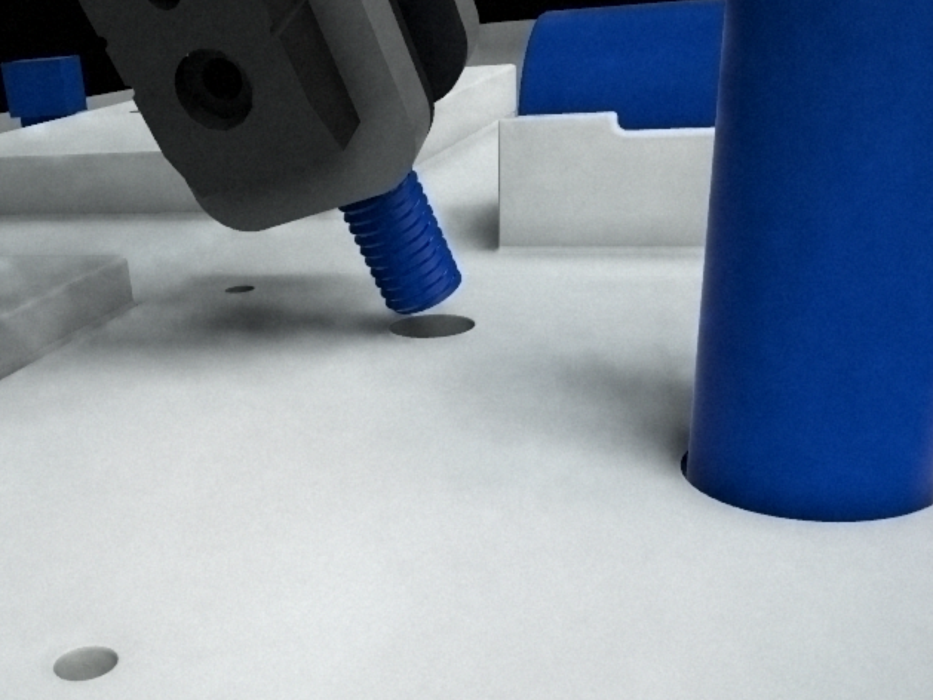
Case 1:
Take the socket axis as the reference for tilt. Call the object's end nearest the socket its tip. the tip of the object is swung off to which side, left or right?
right
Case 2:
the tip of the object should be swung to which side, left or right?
left
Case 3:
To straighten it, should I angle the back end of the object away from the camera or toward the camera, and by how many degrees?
Away from the camera, 13 degrees
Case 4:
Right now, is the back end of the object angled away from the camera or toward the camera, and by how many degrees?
Toward the camera, 13 degrees
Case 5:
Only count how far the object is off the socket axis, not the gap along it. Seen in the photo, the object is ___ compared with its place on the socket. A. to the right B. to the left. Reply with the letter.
B
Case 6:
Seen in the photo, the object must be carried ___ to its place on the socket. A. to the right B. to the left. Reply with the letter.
A
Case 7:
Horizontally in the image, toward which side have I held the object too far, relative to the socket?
The left.
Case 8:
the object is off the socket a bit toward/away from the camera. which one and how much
toward, 2.2 mm
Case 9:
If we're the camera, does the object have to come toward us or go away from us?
away from us
